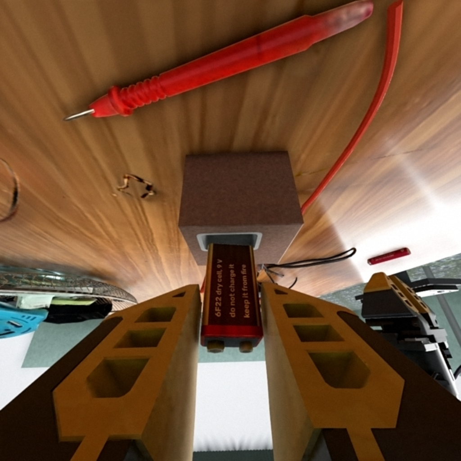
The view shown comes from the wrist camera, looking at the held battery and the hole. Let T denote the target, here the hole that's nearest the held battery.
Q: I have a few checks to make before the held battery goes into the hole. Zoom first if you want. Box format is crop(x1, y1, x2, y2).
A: crop(140, 190, 320, 370)
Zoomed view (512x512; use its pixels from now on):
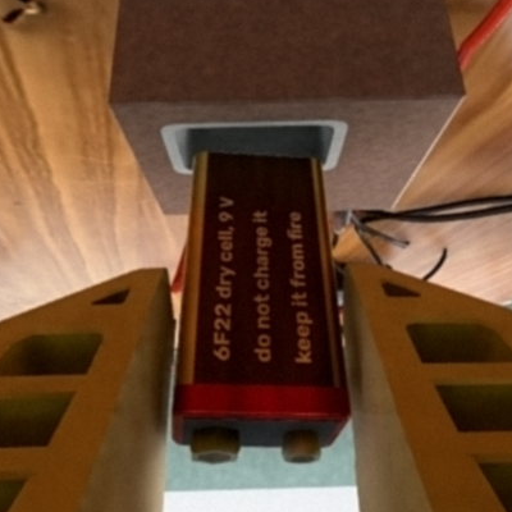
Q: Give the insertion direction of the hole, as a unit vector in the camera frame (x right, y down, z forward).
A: [-0.03, -0.89, 0.46]
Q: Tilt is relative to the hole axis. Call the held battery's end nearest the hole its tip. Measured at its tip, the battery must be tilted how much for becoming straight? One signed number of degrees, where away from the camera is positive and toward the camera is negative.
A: -17°
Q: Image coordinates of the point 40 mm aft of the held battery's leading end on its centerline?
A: (257, 393)
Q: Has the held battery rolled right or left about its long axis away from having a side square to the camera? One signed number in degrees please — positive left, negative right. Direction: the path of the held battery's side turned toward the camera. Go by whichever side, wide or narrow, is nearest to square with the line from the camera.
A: -6
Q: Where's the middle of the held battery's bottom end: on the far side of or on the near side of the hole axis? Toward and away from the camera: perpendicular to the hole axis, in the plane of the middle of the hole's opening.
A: far side
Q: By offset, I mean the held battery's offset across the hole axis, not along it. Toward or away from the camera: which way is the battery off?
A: Away from the camera
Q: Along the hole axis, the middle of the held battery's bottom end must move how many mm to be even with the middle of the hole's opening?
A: 3.3 mm
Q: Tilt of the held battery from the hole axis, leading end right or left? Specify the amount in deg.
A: right, 1°
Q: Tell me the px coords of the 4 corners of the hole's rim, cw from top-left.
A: (171, 128), (336, 124), (324, 167), (185, 171)
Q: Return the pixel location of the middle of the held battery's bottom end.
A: (255, 177)
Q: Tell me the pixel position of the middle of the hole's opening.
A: (254, 149)
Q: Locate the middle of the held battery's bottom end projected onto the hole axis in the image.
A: (255, 165)
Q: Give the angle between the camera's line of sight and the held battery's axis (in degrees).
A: 52°
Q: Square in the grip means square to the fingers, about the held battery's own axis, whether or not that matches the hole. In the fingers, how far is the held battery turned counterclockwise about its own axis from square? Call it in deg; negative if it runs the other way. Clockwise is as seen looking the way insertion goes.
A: -7
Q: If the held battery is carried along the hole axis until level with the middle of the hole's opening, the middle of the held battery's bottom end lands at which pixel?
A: (254, 162)
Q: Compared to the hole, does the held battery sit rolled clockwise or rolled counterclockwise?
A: clockwise
